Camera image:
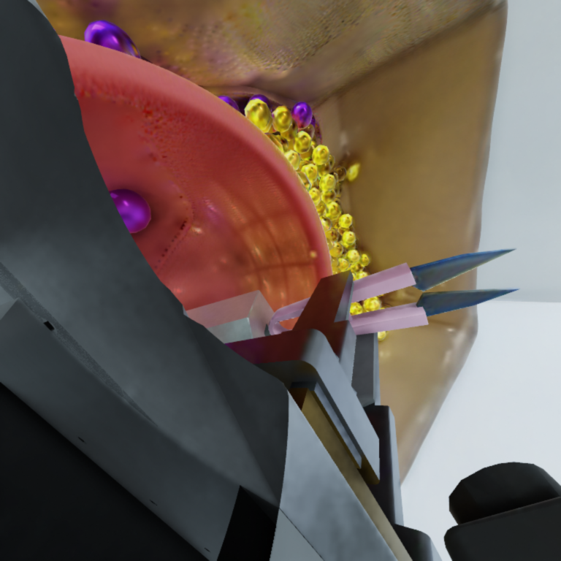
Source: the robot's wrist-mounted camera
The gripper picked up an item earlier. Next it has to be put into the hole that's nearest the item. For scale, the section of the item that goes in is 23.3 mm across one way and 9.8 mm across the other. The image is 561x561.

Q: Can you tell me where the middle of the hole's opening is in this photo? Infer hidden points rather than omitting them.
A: (272, 344)

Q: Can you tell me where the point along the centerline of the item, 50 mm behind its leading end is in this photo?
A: (356, 308)

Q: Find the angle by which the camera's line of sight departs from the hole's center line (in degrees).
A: 74 degrees

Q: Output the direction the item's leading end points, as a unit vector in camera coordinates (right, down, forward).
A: [-0.84, 0.30, 0.44]

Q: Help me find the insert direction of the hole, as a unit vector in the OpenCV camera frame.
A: [-0.95, 0.28, 0.17]

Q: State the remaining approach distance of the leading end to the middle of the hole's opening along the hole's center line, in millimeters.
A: 3 mm

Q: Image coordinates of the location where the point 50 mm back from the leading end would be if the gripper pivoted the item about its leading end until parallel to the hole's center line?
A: (357, 307)

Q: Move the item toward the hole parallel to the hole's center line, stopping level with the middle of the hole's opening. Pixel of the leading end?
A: (268, 330)

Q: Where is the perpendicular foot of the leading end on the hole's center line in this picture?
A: (276, 343)

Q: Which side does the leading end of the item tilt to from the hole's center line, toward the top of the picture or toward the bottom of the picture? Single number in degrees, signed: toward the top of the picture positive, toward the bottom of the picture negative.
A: +1

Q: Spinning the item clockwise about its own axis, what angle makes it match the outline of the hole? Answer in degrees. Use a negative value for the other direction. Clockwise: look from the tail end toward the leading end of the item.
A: +1

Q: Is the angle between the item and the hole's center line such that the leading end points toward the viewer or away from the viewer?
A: Away
